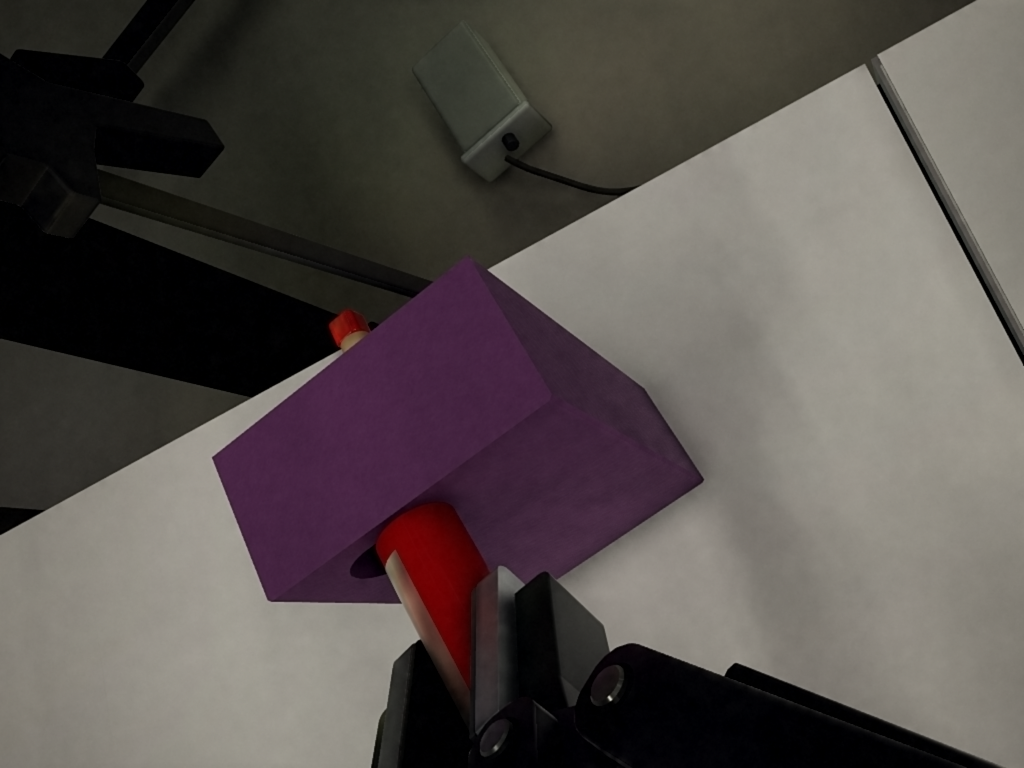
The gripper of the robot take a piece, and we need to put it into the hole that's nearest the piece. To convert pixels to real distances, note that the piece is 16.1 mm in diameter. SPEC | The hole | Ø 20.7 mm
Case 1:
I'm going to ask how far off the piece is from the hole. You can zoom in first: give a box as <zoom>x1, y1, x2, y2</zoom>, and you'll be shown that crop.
<zoom>260, 360, 580, 680</zoom>
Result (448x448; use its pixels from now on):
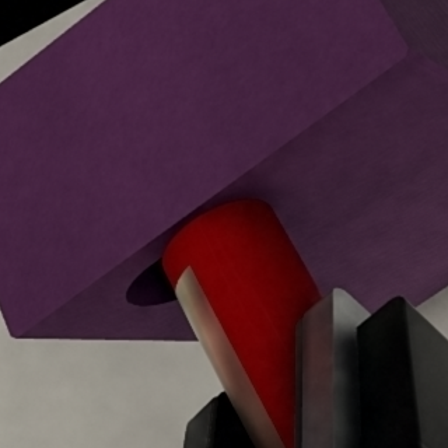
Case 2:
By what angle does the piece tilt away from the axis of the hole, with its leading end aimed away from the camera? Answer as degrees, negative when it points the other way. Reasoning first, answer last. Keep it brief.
Leading end at [217, 237]
20 mm back along its center line: [286, 364]
If it were straight, that would be at [283, 373]
The difference has a component of 5.2 px towards the camera
At about 1.86 px/mm, that's 5.2 / 1.86 = 2.8 mm
Its rear end leans asin(2.8 / 20) = 8° that way, so its leading end points away from the camera
Answer: 8
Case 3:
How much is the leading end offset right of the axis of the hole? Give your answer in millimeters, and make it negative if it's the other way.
4.3
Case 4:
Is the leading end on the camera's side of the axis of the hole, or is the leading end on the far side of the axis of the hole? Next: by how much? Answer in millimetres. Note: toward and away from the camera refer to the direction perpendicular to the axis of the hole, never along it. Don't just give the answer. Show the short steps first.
Leading end at [217, 237], hole at [196, 266]
Gap along the axis ≈ 1.3 mm
Pushed straight in, it lands at [213, 228]
Its miss has a component of 26.6 px towards the camera
Scale that way ≈ 2.44 px/mm
Offset = 26.6 / 2.44 = 10.9 mm
Answer: Camera's side, 10.9 mm
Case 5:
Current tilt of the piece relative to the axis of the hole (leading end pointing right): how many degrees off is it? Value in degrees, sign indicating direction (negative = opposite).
-2
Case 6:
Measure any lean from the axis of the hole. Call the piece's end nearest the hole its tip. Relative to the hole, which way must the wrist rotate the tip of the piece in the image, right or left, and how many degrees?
Right, 2 degrees
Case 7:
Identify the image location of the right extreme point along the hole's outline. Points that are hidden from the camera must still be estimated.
[263, 233]
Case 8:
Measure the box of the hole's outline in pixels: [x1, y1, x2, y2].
[125, 226, 263, 306]
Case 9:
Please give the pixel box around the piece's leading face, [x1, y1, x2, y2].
[160, 196, 272, 275]
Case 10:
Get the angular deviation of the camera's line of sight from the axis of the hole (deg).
71°
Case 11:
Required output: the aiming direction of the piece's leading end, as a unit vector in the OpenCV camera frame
[-0.48, -0.70, 0.53]
